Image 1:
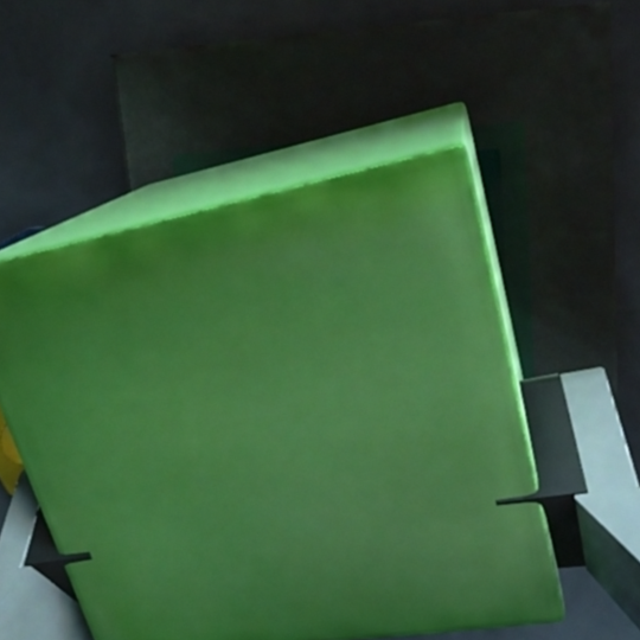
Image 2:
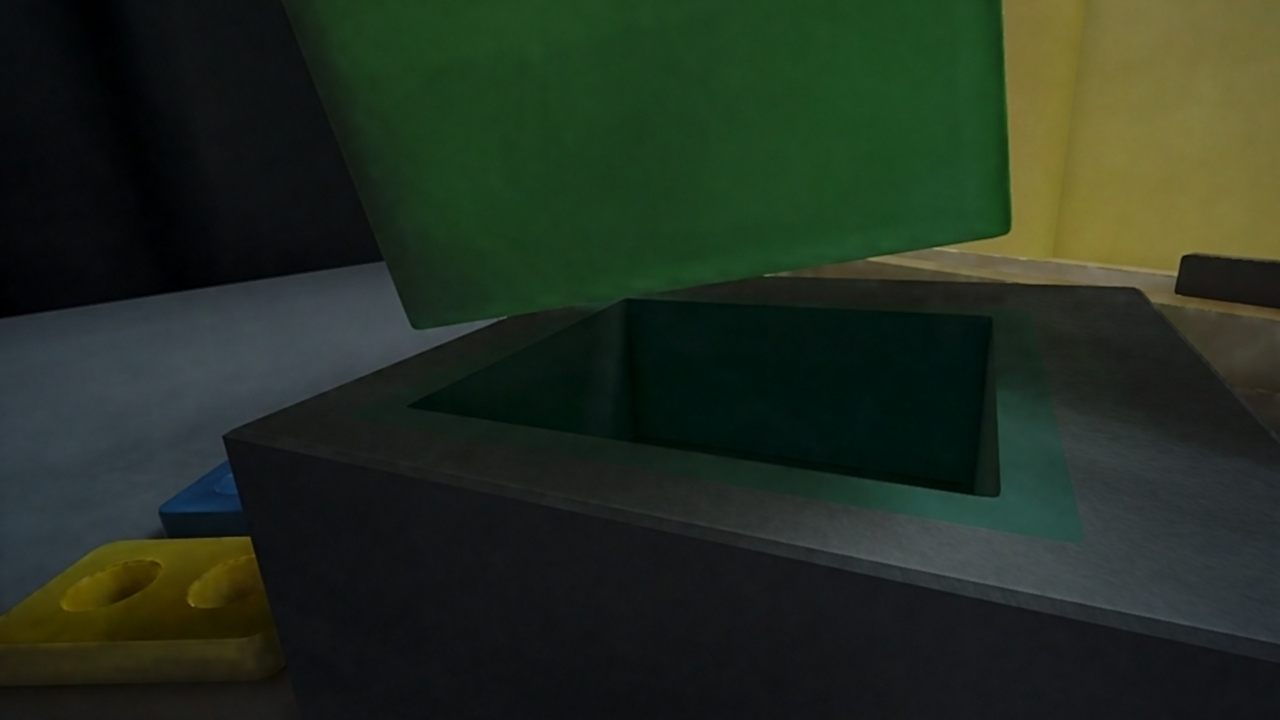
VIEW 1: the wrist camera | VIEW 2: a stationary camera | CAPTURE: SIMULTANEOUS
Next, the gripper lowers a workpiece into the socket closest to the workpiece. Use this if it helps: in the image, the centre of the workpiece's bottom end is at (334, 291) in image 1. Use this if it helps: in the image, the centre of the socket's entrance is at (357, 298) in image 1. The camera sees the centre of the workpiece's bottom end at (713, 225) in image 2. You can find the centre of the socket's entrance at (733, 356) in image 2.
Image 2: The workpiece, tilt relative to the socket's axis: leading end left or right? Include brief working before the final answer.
Leading end at (713, 225)
20 mm back along its center line: (679, 62)
If it were straight, that would be at (709, 58)
The difference has a component of 29.4 px left
At about 8.38 px/mm, that's 29.4 / 8.38 = 3.5 mm
Its back end leans asin(3.5 / 20) = 10° that way, so its leading end points right
Answer: Right
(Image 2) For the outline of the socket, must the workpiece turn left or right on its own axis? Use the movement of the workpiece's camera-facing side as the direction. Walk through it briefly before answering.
Across its leading end, its midline runs from (516, 263) to (963, 178)
Matched to the socket, that would run from (532, 254) to (966, 186)
So it's rolled about 9° right
Answer: Left
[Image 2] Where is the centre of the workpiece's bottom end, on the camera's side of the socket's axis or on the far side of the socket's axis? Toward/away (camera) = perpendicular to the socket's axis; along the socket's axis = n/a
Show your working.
Leading end at (713, 225), socket at (733, 356)
Gap along the axis ≈ 16.1 mm
Pushed straight in, it lands at (716, 344)
Its miss has a component of 12.2 px away from the camera
Scale that way ≈ 2.24 px/mm
Offset = 12.2 / 2.24 = 5.4 mm
Answer: Far side
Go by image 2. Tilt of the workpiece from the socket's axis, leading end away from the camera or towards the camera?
Away
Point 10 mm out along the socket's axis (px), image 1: (357, 307)
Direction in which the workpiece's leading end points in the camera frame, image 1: [0.19, -0.32, 0.93]
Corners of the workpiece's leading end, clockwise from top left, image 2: (409, 334), (581, 220), (935, 146), (1016, 238)
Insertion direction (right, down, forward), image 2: [0.06, 0.95, 0.31]
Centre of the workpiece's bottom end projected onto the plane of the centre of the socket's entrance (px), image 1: (336, 279)
